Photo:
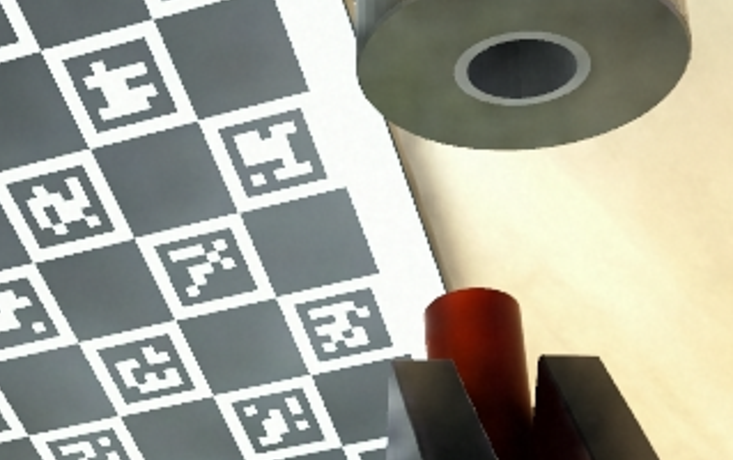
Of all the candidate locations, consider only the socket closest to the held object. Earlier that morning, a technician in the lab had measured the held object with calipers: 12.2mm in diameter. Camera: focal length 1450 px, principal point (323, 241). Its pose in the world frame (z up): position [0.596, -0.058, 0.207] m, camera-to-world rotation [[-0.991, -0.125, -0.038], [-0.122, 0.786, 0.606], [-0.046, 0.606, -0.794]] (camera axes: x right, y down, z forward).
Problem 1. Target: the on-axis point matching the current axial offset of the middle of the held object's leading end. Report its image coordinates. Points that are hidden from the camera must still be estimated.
(536, 277)
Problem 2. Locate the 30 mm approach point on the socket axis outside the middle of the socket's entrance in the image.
(536, 282)
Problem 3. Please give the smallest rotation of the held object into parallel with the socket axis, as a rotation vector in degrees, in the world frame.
[-4, 1, -1]
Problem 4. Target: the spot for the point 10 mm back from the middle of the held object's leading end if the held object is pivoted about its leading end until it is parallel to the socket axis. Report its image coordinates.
(474, 383)
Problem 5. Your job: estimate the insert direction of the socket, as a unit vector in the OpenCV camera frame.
[0.00, -0.90, 0.44]
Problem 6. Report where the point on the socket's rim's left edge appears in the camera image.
(466, 73)
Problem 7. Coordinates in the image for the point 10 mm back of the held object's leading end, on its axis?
(478, 380)
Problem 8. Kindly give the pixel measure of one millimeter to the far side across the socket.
4.2
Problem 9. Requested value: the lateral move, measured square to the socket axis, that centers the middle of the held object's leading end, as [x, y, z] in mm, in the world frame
[-6.1, -9.0, 3.8]
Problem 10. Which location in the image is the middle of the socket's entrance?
(522, 69)
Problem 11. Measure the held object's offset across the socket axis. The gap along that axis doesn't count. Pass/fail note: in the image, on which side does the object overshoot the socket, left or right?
Left
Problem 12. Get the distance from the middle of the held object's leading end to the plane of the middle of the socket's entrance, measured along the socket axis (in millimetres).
29.5 mm
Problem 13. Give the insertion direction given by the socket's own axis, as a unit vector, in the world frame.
[0.09, -0.44, -0.89]
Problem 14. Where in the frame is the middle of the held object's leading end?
(471, 308)
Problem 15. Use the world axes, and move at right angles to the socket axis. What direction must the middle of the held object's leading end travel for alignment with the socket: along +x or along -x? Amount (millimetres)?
-x, 6.1 mm
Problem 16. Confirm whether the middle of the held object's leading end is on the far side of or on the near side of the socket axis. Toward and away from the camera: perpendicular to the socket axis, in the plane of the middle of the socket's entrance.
far side
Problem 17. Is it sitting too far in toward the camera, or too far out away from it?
Too far out away from it
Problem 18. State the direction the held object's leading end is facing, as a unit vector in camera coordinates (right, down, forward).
[-0.03, -0.86, 0.50]
